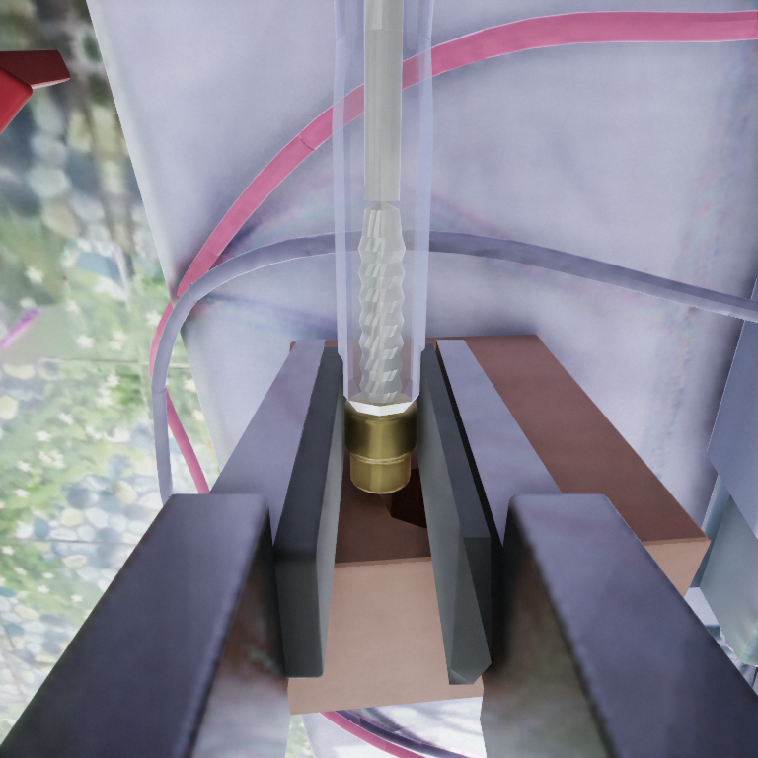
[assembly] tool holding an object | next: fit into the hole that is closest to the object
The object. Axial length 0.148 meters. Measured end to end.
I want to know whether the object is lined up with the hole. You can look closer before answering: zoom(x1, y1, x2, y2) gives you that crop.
zoom(140, 220, 510, 590)
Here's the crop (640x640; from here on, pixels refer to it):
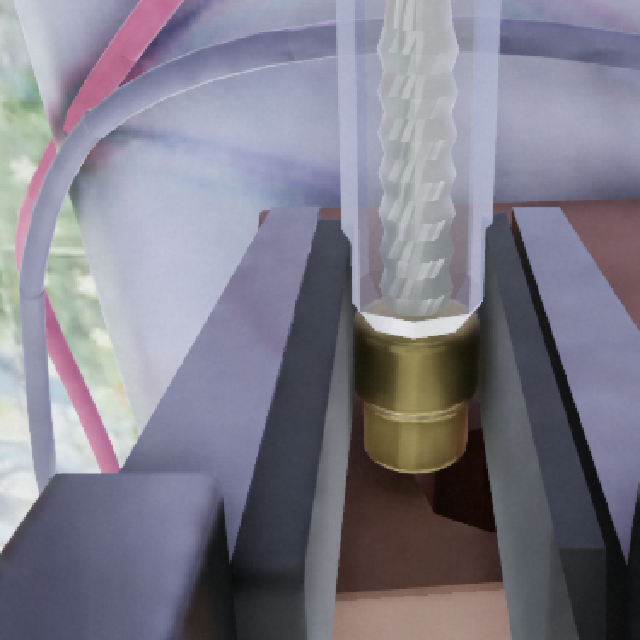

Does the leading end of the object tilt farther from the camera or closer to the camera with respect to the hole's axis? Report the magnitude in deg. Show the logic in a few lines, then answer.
Leading end at (415, 452)
30 mm back along its center line: (417, 119)
If it were straight, that would be at (420, 136)
The difference has a component of 21.9 px farther from the camera
At about 4.84 px/mm, that's 21.9 / 4.84 = 4.5 mm
Its tail end leans asin(4.5 / 30) = 9° that way, so its leading end points closer to the camera
=> 9° closer

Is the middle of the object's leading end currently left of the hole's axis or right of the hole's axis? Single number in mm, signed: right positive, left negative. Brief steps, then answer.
Leading end at (415, 452), hole at (489, 476)
Gap along the axis ≈ 2.3 mm
Pushed straight in, it lands at (414, 471)
Its miss has a component of 74.5 px left
Scale that way ≈ 11.04 px/mm
Offset = 74.5 / 11.04 = 6.7 mm
=> -6.7

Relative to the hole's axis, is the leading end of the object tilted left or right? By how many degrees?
1° right

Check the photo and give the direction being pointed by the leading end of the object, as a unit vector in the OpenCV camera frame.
[0.00, 0.93, 0.36]

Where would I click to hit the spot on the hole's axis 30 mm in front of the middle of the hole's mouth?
(511, 169)

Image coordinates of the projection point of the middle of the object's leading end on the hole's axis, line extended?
(490, 456)
